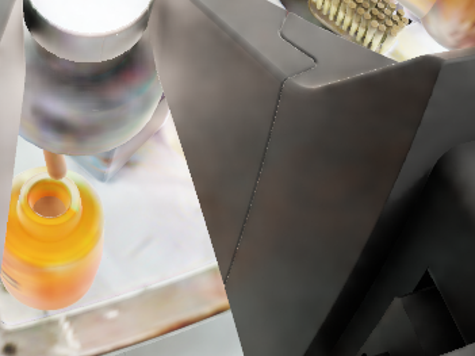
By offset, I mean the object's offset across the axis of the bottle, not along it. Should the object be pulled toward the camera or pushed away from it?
pulled

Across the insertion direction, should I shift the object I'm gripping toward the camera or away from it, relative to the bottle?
I should shift it toward the camera.

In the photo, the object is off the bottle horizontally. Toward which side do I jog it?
The left side

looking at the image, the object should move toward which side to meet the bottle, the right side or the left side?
the left side

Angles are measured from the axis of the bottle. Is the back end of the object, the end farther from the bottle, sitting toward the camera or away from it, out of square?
Toward the camera

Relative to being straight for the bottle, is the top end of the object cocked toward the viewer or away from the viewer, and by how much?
Toward the viewer, 8°
